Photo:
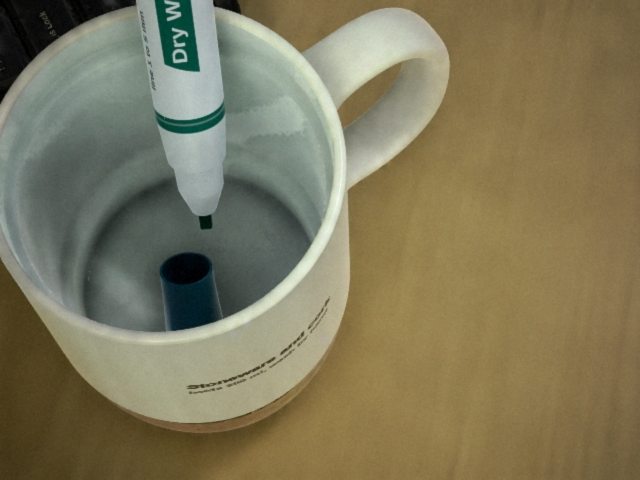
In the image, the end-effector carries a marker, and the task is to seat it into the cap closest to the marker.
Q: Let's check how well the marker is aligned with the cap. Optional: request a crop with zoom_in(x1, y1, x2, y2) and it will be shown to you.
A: zoom_in(120, 120, 330, 330)
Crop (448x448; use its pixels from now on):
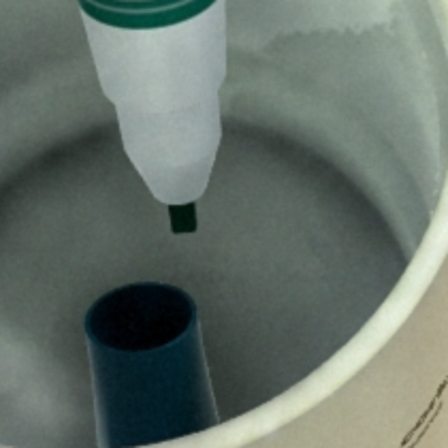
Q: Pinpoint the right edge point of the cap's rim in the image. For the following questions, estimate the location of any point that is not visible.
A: (191, 310)
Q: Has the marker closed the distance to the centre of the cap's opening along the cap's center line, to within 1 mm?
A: no
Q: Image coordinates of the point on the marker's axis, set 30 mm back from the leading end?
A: (158, 36)
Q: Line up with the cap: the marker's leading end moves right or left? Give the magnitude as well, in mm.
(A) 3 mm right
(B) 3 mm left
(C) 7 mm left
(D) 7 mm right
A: C
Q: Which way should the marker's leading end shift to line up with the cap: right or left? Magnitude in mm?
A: left, 7 mm
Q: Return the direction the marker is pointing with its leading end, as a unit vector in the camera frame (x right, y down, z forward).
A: [0.07, 0.78, 0.62]
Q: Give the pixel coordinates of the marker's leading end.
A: (186, 233)
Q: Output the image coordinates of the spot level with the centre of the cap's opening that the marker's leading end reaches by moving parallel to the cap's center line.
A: (197, 308)
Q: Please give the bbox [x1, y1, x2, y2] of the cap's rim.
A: [89, 285, 191, 350]
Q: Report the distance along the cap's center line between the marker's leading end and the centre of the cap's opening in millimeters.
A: 12 mm
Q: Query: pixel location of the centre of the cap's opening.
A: (140, 317)
